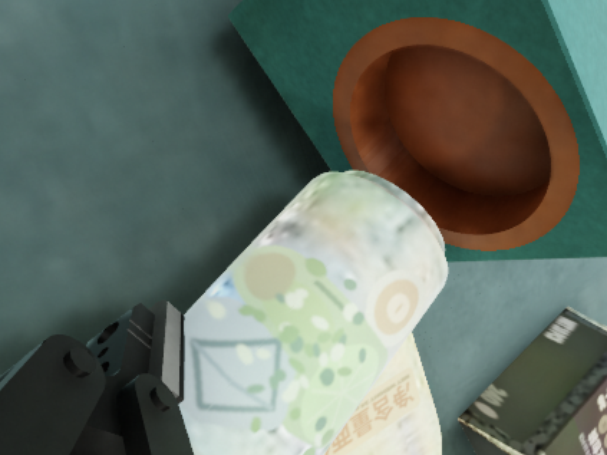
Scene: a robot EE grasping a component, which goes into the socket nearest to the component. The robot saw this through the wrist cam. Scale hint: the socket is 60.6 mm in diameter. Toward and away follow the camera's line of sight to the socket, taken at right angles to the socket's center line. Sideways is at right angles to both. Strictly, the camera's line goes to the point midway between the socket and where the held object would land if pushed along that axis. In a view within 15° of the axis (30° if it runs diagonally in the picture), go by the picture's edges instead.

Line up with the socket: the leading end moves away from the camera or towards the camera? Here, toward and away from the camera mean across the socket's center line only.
towards
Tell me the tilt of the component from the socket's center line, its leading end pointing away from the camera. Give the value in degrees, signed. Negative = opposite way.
-9
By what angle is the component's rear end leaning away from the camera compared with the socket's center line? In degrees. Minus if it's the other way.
9
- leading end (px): [388, 219]
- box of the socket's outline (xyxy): [350, 45, 550, 234]
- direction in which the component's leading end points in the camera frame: [0.61, -0.71, 0.35]
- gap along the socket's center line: 5.4 mm
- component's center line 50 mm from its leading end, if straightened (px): [295, 331]
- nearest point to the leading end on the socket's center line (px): [430, 162]
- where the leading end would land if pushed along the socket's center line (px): [396, 209]
